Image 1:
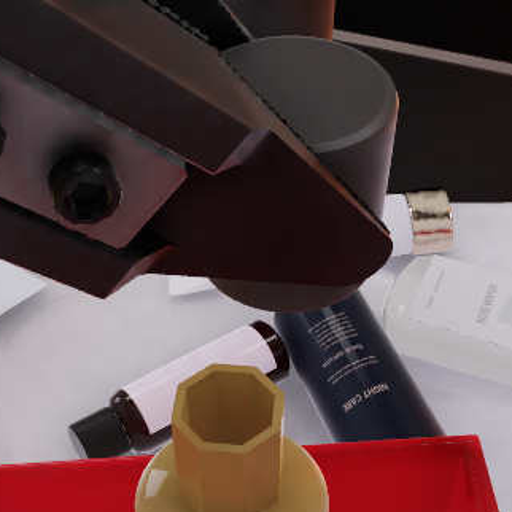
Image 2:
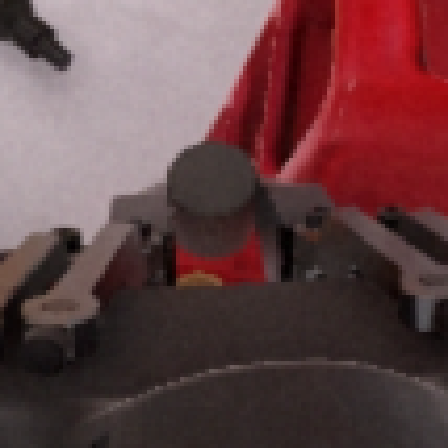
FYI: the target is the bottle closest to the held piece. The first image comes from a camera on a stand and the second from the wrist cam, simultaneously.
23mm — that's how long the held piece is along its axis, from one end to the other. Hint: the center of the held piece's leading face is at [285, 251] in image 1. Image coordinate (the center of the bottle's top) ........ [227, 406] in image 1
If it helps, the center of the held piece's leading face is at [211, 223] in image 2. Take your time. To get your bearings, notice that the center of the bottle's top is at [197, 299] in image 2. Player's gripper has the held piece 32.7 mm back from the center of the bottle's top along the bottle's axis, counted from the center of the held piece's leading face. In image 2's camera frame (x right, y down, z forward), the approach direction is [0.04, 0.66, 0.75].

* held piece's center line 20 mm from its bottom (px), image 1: [292, 112]
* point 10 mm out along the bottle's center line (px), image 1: [225, 363]
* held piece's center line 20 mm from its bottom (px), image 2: [212, 184]
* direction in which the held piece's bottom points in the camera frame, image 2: [0.06, 0.67, 0.74]
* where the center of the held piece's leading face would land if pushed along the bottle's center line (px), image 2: [208, 275]
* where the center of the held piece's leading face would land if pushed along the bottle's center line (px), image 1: [280, 412]

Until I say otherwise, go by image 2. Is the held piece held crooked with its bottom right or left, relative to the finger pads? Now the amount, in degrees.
0°

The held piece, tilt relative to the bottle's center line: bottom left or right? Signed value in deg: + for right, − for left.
+1

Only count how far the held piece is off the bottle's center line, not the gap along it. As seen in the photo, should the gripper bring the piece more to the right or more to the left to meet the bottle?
It should bring it more to the left.

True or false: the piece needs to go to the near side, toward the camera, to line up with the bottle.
True

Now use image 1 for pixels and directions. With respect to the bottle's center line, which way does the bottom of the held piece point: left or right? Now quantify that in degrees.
left, 1°
